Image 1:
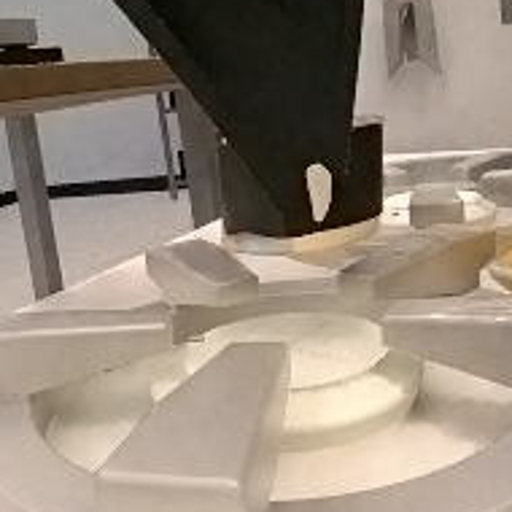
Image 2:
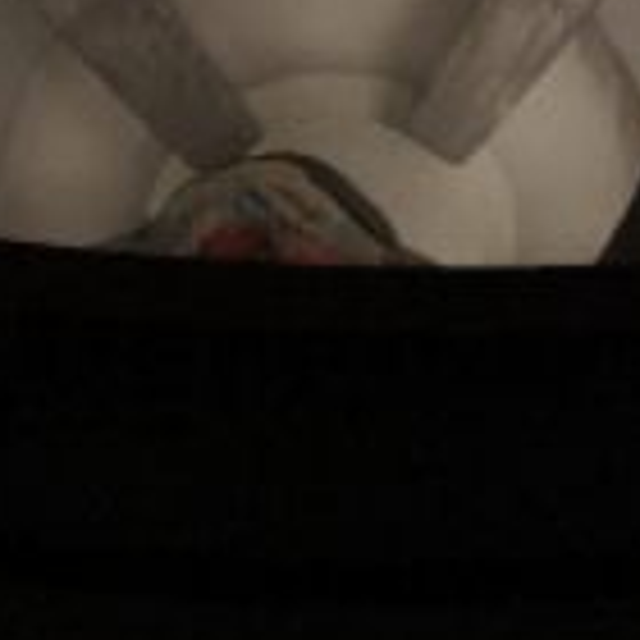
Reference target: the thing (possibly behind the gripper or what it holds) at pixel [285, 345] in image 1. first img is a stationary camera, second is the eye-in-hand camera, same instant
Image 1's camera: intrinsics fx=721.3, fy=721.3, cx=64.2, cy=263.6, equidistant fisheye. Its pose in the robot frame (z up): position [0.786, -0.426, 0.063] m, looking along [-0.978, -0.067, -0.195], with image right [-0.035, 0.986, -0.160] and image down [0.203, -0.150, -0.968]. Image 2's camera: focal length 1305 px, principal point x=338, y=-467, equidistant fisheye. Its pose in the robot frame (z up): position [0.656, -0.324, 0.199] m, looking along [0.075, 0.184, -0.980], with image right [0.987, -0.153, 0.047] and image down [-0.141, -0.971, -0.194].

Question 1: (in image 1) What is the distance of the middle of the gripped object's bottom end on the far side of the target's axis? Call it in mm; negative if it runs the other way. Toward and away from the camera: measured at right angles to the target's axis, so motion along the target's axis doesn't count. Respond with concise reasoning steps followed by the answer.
Image 1: leading end at x=301, y=240, target at x=285, y=345
Image 2: leading end at x=277, y=263, target at x=333, y=255
Let g be the gap along the axis, d the offset away from image 1's camera, and s the offset to the right in image 1
s ≈ 5.1 mm
In image 1 it looks 20.7 mm out along the axis: 0.94 g + 0.34 d - 0.01 s = 20.7
In image 2 it looks -7.4 mm across the axis (right is positive): -0.98 d + 0.21 s = -7.4
Solving: g = 18.9 mm, d = 8.6 mm
Final answer: 8.6
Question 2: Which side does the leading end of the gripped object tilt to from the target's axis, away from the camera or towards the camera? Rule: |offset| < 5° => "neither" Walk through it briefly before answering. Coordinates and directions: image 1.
If it were straight, the gripped object would be seen about 78° from end-on
It's seen about 79° from end-on
Its tail end leans 79 - 78 = 1° away from the camera, so its leading end points towards the camera
Final answer: neither
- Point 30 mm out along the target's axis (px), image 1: x=270, y=195
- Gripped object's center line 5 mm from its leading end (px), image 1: x=298, y=216
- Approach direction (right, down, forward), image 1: [0.16, 0.97, 0.20]
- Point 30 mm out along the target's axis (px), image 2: x=344, y=335
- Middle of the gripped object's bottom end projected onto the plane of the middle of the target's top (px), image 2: x=277, y=218
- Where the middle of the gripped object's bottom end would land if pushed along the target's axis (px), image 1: x=308, y=329
